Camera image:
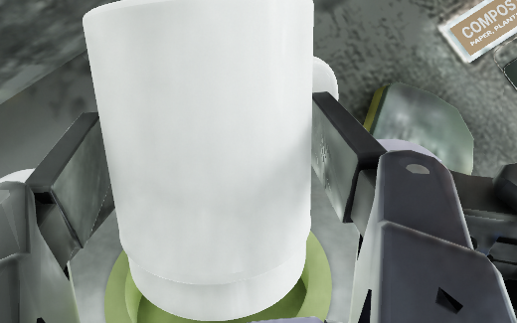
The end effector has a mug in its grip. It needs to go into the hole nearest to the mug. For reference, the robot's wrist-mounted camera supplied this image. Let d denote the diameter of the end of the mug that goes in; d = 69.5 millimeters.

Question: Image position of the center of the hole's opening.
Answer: (215, 260)
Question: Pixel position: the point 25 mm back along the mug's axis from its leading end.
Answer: (212, 188)
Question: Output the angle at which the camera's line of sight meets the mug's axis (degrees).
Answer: 52
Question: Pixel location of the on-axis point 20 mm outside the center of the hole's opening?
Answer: (207, 220)
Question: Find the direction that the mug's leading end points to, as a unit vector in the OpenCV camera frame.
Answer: [0.07, 0.97, 0.25]
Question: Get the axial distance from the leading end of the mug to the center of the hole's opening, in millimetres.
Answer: 6
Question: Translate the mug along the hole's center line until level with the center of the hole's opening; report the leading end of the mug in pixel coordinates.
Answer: (219, 258)
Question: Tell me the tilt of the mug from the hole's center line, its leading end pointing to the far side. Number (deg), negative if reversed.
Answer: -5
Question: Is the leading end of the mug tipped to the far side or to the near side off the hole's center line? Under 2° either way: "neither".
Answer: near side
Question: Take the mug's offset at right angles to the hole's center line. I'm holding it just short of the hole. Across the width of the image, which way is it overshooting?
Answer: To the right.
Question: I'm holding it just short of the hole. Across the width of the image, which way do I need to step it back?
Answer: To the left.
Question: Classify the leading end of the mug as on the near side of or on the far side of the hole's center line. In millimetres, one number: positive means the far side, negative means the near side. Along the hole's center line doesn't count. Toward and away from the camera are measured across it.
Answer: +1
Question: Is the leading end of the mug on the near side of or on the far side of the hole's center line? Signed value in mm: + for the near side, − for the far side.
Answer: -1
